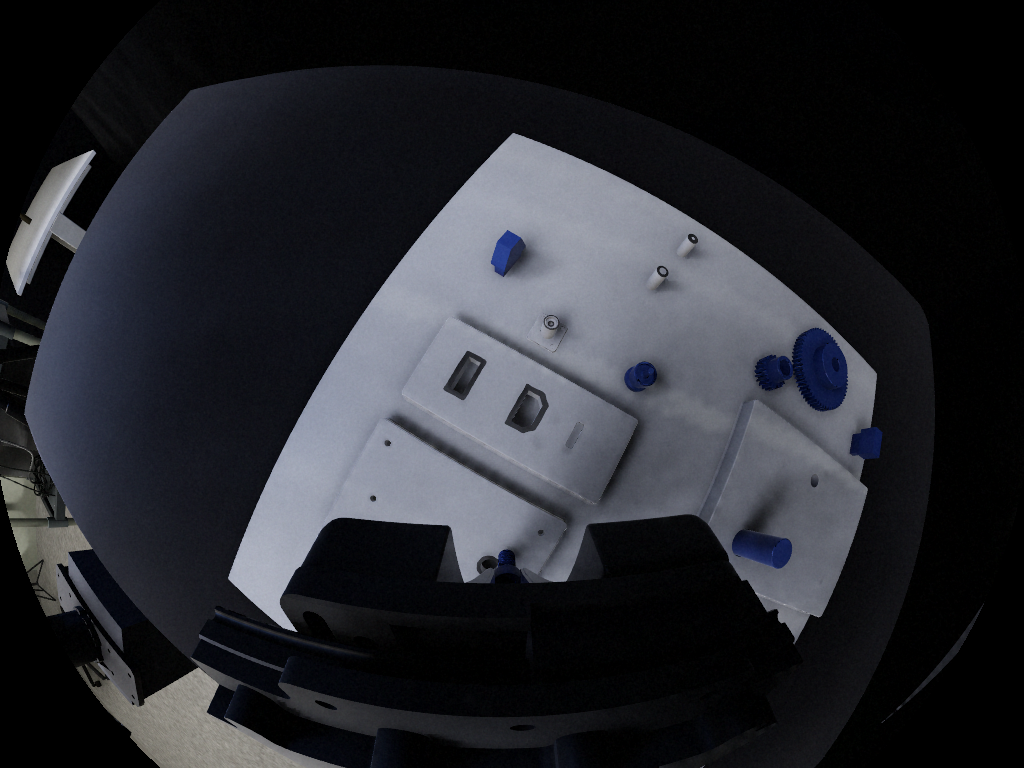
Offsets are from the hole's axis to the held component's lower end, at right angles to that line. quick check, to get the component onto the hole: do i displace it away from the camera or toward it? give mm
away from the camera, 7 mm
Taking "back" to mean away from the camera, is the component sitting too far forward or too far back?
too far forward
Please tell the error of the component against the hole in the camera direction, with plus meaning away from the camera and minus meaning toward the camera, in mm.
-7 mm
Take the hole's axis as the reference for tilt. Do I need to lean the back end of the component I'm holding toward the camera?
Yes.
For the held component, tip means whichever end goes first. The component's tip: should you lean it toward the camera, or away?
away
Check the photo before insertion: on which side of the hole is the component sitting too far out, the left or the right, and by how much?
The right, 9 mm
